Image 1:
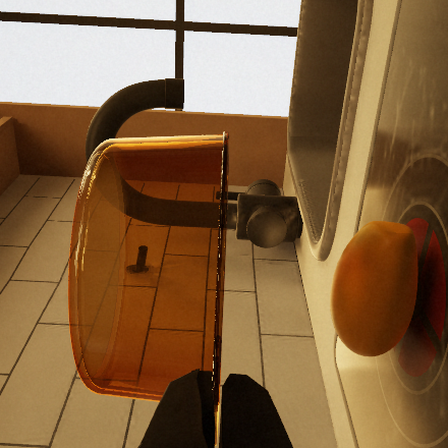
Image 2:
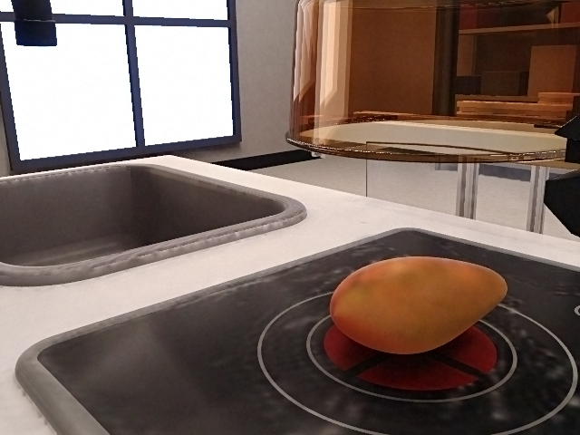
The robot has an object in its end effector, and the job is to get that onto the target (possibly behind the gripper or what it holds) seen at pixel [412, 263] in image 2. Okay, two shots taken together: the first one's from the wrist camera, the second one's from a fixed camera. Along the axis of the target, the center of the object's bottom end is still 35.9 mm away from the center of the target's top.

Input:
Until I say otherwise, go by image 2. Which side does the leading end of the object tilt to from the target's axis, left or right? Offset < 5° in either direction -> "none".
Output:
none
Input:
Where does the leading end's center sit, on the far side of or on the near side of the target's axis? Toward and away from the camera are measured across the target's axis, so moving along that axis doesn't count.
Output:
Far side
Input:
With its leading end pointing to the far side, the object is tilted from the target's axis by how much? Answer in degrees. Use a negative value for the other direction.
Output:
1
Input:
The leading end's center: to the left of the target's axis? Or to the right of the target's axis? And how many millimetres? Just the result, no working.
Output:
5.5 mm right
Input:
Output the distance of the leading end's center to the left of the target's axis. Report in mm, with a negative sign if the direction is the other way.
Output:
-5.5
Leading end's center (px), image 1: (222,270)
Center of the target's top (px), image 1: (333,293)
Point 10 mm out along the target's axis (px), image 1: (302,292)
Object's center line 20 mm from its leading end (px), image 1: (158,267)
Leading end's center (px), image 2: (438,136)
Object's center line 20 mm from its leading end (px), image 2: (441,61)
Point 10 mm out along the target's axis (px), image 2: (413,230)
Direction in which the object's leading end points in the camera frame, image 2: [0.03, 0.96, 0.27]
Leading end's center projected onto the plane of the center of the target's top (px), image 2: (432,258)
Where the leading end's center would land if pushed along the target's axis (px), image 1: (337,276)
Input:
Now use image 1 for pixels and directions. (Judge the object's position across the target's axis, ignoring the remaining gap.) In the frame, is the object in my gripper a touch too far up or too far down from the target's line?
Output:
up
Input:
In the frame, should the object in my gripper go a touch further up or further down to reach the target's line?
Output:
down
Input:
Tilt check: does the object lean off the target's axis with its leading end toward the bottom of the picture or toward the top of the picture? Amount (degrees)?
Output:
1° up
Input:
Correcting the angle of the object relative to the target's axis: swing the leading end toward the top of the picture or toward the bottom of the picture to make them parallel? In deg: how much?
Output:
1° down
